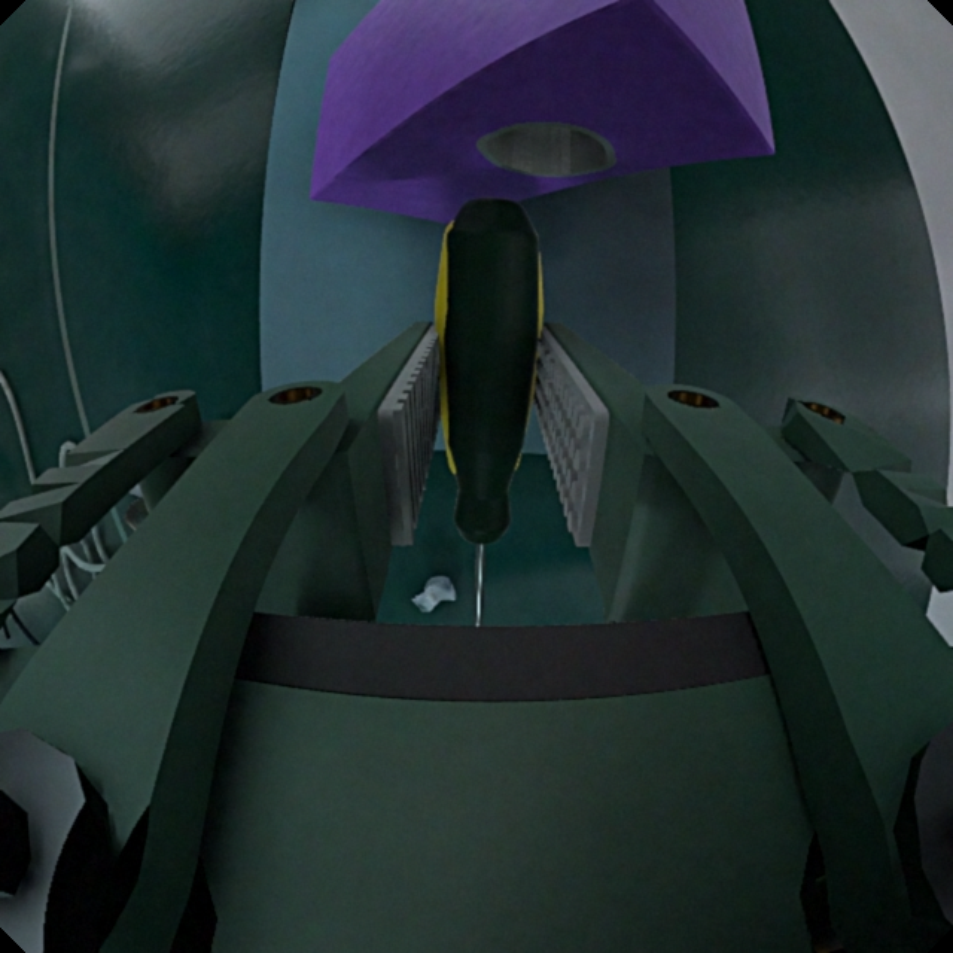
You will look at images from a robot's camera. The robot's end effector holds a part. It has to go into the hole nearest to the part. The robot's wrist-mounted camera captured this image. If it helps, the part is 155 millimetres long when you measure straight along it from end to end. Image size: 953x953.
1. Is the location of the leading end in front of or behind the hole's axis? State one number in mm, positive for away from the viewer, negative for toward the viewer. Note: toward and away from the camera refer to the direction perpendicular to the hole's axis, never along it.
6.2
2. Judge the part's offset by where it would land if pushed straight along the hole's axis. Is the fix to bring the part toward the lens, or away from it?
Toward the lens, 6.2 mm.
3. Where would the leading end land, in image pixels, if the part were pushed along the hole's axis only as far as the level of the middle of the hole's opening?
(494, 160)
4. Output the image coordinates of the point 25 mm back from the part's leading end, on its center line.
(489, 296)
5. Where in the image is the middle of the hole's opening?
(547, 152)
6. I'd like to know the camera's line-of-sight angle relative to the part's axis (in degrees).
79
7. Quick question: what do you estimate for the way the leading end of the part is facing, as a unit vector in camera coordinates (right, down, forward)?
[0.03, -0.91, -0.41]
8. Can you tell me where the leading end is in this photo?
(493, 198)
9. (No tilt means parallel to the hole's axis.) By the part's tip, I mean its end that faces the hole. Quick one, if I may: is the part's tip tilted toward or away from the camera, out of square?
Toward
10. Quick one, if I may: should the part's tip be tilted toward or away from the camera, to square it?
Away
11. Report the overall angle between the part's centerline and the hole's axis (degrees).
9
